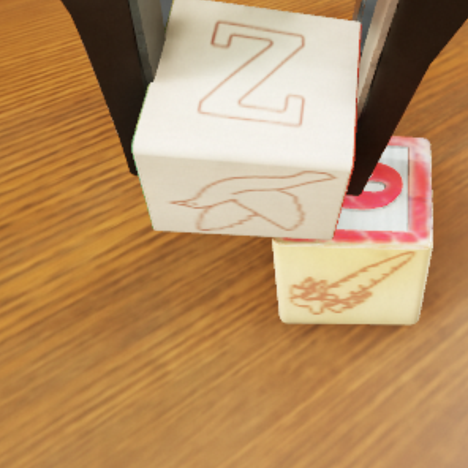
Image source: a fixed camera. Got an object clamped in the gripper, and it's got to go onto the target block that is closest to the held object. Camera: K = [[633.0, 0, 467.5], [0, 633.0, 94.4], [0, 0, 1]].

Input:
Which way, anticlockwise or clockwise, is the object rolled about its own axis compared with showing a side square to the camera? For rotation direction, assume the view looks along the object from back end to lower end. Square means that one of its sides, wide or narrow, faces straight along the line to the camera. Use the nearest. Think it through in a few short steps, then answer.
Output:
Across its lower end, its midline runs from (171, 158) to (337, 172)
Square to the camera, that would run from (169, 166) to (337, 165)
So it's rolled about 6° clockwise
So: Clockwise
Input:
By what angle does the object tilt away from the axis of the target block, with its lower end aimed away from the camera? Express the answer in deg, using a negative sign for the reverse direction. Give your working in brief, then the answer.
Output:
Lower end at (257, 165)
20 mm back along its center line: (259, 108)
If it were straight, that would be at (248, 88)
The difference has a component of 17.7 px nearer to the camera
At about 4.01 px/mm, that's 17.7 / 4.01 = 4.4 mm
Its back end leans asin(4.4 / 20) = 13° that way, so its lower end points further from the camera
So: 13
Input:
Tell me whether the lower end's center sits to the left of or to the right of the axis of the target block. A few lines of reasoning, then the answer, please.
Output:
Lower end at (257, 165), target block at (358, 184)
Gap along the axis ≈ 5.1 mm
Pushed straight on, it lands at (259, 182)
Its miss has a component of 99.4 px to the left
Scale that way ≈ 5.16 px/mm
Offset = 99.4 / 5.16 = 19.3 mm
So: Left
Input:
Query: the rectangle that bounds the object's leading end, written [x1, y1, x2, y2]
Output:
[152, 94, 342, 243]
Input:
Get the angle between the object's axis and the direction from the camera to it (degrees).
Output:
29°
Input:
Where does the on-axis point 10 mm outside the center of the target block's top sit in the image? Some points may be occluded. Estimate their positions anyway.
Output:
(360, 151)
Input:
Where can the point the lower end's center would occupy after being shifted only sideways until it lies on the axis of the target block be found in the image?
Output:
(359, 168)
